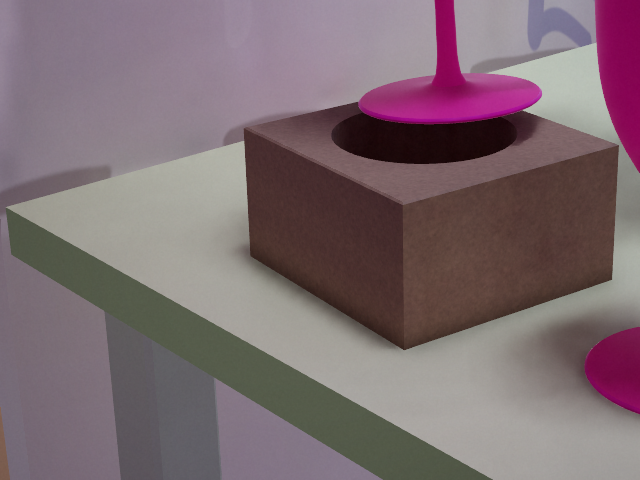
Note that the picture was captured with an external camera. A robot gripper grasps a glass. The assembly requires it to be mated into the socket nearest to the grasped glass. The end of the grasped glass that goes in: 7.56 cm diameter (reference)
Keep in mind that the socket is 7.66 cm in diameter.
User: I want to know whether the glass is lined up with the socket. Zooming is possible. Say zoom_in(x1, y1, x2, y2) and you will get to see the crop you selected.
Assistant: zoom_in(240, 0, 610, 370)
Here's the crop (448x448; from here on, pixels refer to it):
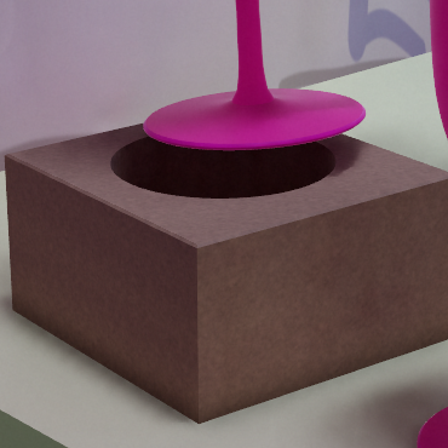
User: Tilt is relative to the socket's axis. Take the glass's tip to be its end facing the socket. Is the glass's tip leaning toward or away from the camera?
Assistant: It's leaning toward the camera.
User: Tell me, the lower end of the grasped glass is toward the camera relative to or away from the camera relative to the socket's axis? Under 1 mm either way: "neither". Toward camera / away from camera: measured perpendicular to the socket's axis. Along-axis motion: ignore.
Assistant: Away
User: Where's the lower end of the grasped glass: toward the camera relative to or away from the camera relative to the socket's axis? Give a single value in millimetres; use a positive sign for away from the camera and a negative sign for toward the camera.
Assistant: 7.3
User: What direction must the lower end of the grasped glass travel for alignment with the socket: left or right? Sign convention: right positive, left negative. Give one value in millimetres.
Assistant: -10.7
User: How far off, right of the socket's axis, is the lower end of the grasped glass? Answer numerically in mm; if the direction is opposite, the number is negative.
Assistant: 10.7
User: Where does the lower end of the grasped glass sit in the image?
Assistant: [254, 120]
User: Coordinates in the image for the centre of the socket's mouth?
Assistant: [222, 160]
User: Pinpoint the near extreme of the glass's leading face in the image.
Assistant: [254, 150]
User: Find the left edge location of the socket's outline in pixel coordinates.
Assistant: [110, 161]
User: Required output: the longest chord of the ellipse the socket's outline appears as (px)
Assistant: 225 px
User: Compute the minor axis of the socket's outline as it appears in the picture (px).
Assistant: 71 px
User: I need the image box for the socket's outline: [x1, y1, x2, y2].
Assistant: [110, 127, 335, 198]
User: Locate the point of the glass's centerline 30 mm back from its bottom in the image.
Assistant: [249, 34]
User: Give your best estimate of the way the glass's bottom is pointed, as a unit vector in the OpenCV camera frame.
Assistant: [0.08, 0.94, 0.33]
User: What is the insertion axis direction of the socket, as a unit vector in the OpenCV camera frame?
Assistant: [0.03, 0.92, 0.38]
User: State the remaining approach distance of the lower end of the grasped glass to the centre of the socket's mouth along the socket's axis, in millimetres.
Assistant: 11.8 mm
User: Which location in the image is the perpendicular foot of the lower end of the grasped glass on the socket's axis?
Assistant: [222, 127]
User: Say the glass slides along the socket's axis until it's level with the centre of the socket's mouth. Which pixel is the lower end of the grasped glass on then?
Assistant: [253, 153]
